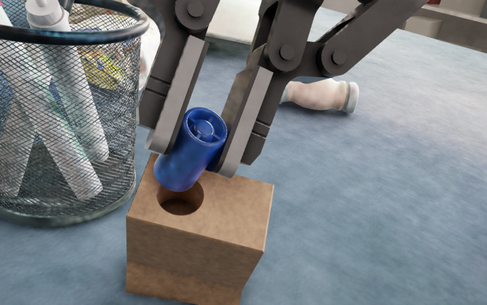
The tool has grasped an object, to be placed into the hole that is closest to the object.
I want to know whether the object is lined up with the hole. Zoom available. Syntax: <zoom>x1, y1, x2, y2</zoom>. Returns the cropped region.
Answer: <zoom>90, 100, 260, 270</zoom>
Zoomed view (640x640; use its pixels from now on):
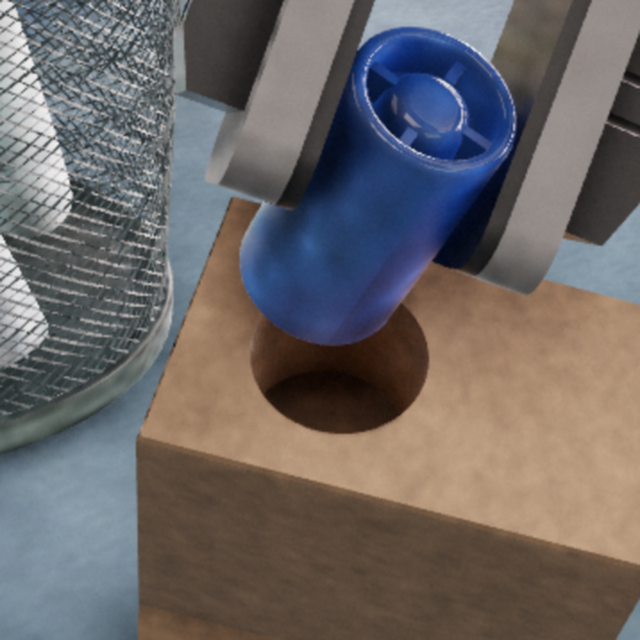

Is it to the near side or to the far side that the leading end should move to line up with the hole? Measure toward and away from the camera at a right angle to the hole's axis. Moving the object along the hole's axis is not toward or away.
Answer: near side

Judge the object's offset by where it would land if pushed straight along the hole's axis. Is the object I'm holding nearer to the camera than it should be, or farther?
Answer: It's farther than it should be.

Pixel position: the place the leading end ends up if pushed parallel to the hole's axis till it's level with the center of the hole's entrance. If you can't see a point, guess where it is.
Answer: (315, 296)

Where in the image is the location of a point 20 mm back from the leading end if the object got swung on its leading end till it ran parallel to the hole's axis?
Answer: (337, 147)

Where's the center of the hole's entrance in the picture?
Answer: (340, 354)

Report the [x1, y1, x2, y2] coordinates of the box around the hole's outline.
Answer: [250, 279, 428, 433]

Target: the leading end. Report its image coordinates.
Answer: (319, 272)

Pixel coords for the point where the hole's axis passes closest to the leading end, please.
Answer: (344, 331)

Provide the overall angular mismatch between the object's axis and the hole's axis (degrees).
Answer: 15

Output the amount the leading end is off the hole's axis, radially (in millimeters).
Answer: 7.0
